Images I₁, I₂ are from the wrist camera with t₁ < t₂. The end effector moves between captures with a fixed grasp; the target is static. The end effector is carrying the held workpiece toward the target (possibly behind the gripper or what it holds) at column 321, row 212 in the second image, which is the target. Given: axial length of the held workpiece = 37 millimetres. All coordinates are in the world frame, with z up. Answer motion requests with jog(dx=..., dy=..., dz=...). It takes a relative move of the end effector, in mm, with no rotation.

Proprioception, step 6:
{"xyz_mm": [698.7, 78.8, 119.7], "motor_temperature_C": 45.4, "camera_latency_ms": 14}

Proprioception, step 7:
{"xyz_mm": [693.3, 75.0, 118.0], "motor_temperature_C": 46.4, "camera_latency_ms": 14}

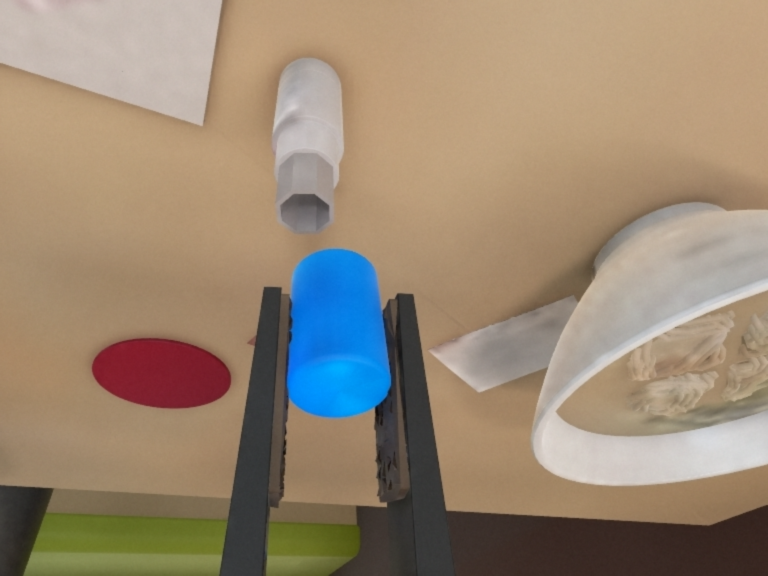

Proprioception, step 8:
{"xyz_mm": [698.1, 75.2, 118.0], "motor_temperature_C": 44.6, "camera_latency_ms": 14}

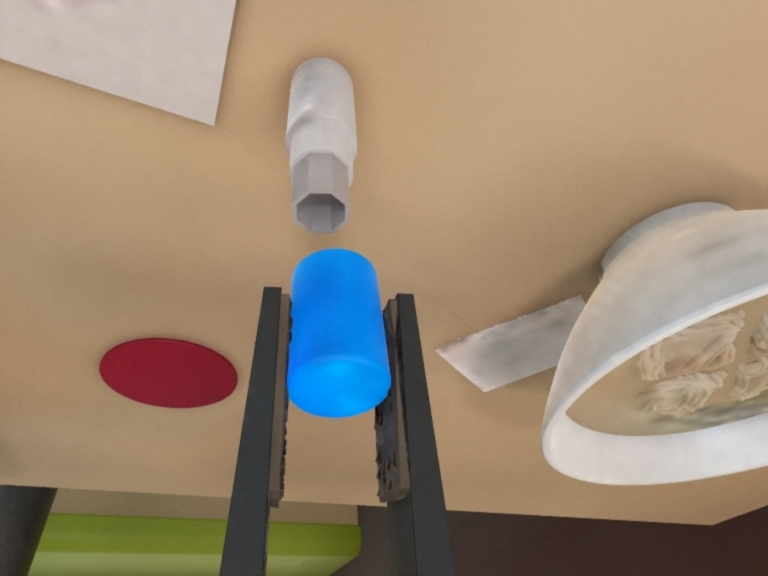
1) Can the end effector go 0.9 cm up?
jog(dx=0.0, dy=0.0, dz=9.0)
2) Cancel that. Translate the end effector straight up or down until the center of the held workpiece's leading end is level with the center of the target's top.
jog(dx=0.0, dy=0.0, dz=-25.6)
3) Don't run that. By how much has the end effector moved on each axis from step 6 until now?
[-0.6, -3.6, -1.7]
